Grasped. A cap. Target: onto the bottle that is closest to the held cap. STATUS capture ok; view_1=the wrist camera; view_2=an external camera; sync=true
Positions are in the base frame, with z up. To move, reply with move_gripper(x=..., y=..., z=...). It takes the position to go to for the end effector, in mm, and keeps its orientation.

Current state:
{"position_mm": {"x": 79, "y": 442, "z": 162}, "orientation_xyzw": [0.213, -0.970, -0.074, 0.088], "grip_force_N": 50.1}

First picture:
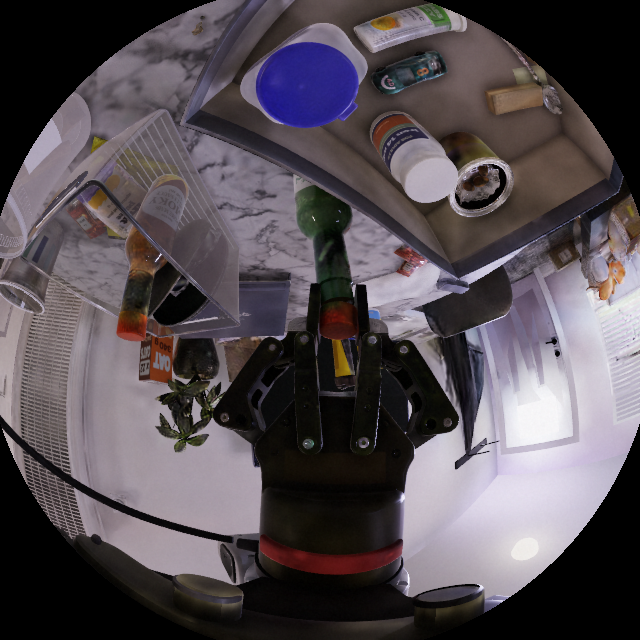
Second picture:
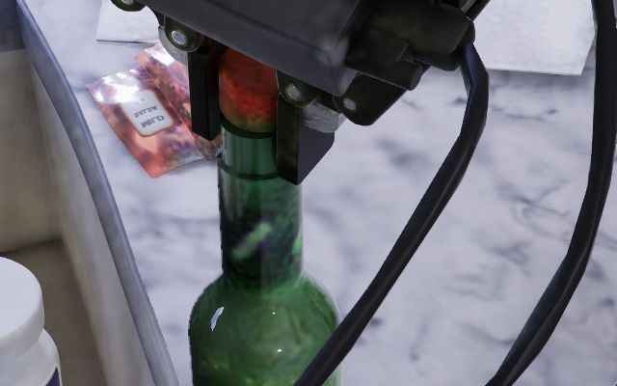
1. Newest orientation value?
[0.213, -0.970, -0.074, 0.088]
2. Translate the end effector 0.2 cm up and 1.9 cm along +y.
move_gripper(x=79, y=461, z=164)
